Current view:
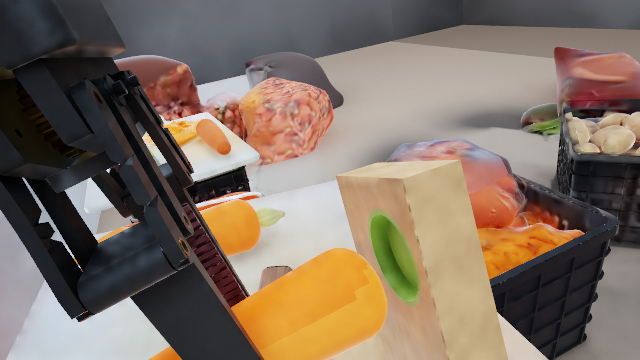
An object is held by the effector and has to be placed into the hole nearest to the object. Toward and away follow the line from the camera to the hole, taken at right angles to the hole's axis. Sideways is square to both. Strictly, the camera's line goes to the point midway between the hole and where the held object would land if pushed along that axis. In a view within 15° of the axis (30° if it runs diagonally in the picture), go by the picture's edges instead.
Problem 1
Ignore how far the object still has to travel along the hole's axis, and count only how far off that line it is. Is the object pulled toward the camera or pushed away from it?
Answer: pushed

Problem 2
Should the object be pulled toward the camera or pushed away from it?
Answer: pulled

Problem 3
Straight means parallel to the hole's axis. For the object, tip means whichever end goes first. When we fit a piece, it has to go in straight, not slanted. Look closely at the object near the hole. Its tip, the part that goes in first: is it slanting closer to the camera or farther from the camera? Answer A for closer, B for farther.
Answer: A

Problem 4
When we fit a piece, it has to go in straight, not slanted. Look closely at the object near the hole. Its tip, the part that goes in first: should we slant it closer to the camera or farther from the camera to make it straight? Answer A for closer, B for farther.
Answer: B

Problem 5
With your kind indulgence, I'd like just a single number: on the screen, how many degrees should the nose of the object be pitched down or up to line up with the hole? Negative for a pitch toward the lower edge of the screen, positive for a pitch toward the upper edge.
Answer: -6°

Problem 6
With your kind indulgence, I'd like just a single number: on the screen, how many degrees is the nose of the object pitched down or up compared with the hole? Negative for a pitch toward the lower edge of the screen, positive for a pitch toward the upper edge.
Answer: +6°

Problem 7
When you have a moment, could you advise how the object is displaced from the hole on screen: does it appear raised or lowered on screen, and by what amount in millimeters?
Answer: Lowered, 6.7 mm

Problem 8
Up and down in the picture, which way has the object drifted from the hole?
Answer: Down

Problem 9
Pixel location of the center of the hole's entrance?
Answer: (391, 257)

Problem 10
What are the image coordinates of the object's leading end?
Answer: (375, 278)

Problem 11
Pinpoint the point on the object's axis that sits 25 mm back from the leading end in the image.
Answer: (331, 302)

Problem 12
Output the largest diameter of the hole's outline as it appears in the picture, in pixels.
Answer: 93

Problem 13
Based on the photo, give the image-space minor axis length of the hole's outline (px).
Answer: 33

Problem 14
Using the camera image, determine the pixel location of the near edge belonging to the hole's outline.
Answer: (408, 249)

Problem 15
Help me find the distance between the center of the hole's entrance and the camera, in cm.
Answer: 20.3 cm

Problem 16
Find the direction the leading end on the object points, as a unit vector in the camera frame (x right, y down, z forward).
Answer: [0.89, -0.41, 0.19]

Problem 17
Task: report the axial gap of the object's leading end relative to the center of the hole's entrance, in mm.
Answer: 10.1

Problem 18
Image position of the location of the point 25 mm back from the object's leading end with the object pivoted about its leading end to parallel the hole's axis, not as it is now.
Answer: (329, 297)

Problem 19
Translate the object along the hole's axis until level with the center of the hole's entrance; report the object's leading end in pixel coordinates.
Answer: (393, 271)

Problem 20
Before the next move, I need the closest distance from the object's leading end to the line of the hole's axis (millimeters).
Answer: 8.7
